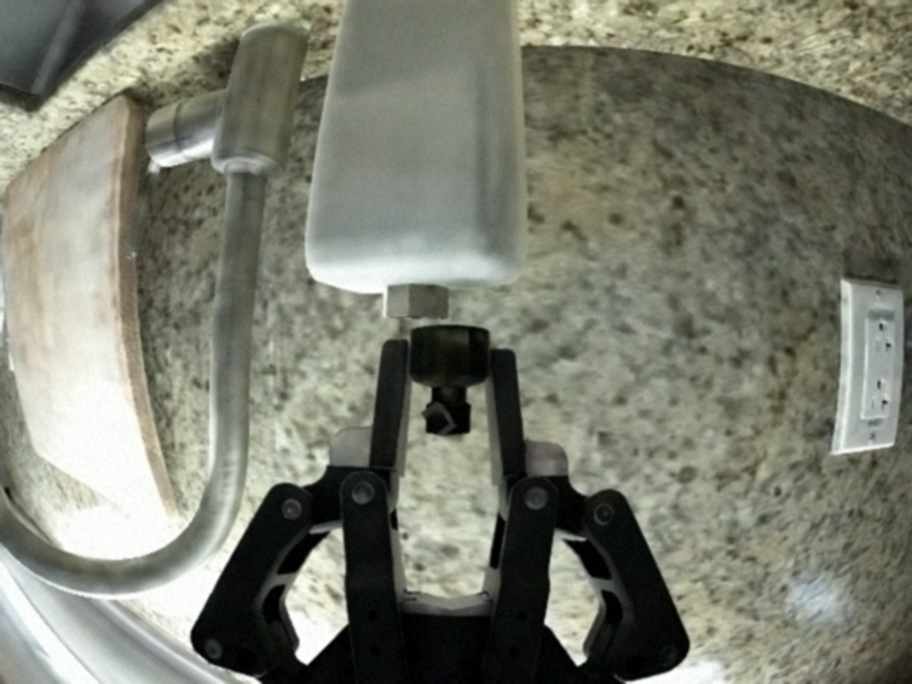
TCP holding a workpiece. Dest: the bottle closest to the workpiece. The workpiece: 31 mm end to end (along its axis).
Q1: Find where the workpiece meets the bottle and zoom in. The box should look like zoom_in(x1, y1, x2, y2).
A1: zoom_in(330, 230, 580, 480)
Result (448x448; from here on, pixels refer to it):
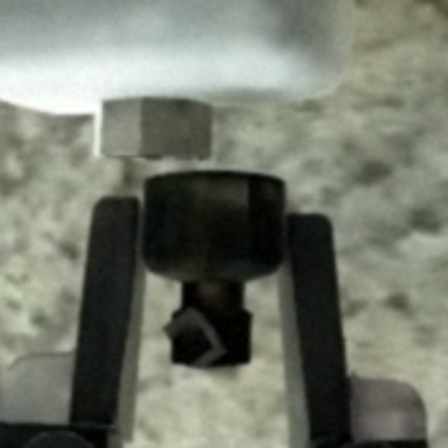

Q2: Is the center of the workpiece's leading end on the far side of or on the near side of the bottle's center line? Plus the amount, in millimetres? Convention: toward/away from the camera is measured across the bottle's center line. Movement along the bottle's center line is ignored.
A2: Can't tell exactly from this view: somewhere between 20 mm to the near side and 11 mm to the far side. A closer look or another angle would help.

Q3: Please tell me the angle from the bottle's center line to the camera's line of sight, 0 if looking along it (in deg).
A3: 87.8

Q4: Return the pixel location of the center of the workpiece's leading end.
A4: (215, 180)

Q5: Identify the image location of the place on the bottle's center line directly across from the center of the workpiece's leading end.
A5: (150, 178)

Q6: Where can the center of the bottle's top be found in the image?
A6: (151, 157)

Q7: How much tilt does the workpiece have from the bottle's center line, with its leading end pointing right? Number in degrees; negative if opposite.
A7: 0.2

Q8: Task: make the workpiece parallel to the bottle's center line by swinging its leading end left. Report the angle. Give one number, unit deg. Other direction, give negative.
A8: 0.2

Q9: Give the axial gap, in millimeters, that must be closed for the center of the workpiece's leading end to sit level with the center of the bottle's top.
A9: 4 mm

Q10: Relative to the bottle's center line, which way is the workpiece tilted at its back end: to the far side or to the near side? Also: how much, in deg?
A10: 6.6° to the near side

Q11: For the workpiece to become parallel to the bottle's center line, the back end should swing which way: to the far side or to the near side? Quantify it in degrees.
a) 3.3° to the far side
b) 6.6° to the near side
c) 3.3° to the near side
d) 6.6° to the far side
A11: d

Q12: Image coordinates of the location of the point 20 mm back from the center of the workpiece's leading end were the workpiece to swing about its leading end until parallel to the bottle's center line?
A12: (211, 300)

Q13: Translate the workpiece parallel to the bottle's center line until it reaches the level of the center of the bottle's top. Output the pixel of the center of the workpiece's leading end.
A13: (215, 158)

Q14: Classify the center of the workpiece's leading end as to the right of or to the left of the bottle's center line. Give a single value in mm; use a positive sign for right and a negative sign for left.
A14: 11

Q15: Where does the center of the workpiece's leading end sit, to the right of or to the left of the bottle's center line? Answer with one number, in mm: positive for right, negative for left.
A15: 11
